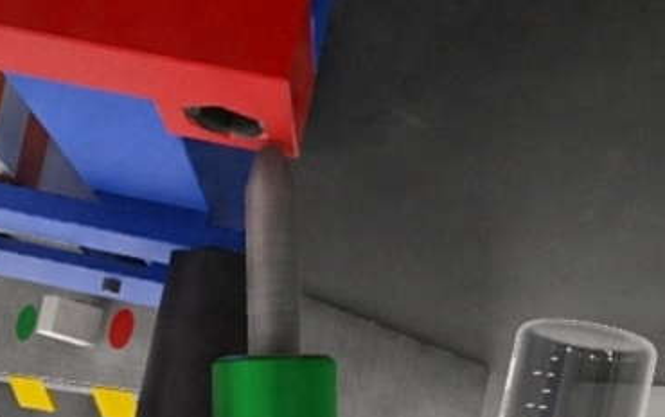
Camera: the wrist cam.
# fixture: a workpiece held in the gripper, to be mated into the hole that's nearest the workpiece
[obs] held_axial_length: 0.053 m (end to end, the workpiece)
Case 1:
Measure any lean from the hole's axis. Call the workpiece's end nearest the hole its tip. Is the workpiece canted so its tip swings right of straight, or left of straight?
Left
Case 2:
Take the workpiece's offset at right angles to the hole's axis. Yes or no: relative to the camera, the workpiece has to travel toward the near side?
Yes
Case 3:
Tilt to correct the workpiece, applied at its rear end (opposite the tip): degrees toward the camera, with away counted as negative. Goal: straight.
2°
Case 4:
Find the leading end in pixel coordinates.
[270, 147]
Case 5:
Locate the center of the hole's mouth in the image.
[224, 123]
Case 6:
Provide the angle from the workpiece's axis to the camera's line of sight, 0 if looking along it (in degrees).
76°
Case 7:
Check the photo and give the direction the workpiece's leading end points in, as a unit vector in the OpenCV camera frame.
[-0.02, -1.00, -0.03]
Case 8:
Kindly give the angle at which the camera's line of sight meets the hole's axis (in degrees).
73°
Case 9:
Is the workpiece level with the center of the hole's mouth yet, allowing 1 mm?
yes
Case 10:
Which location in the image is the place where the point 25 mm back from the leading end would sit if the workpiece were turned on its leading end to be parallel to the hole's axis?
[223, 360]
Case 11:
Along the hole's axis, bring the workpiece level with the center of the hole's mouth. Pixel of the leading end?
[271, 141]
